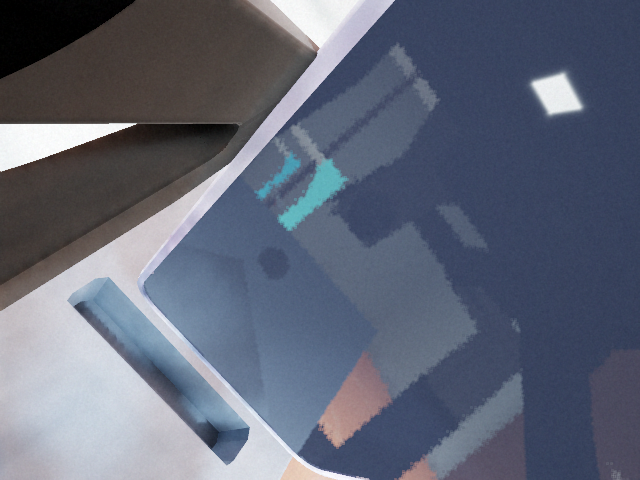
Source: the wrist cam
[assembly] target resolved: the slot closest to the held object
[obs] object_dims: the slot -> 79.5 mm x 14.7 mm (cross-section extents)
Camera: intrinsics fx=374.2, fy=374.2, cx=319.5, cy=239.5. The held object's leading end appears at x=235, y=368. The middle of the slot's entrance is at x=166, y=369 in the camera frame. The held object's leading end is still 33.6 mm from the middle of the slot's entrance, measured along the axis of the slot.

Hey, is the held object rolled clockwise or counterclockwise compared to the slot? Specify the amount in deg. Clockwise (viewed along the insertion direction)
counterclockwise, 1°
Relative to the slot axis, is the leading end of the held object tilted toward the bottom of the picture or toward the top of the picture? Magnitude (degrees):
up, 4°
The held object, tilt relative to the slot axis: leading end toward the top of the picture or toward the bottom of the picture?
up
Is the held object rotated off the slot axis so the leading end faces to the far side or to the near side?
far side
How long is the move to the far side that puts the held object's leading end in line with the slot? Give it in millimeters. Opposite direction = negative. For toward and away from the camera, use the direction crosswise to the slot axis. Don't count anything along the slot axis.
-6.5
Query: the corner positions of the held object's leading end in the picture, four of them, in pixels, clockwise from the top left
x=140, y=298, x=173, y=272, x=317, y=428, x=297, y=462
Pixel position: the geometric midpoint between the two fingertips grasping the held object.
x=461, y=308
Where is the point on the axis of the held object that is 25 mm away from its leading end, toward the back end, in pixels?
x=276, y=361
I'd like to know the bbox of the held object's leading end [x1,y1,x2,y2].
[140, 272, 317, 462]
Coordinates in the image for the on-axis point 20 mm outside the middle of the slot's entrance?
x=188, y=358
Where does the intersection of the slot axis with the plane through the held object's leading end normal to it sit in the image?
x=206, y=349
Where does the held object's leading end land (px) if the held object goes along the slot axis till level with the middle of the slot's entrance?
x=191, y=385
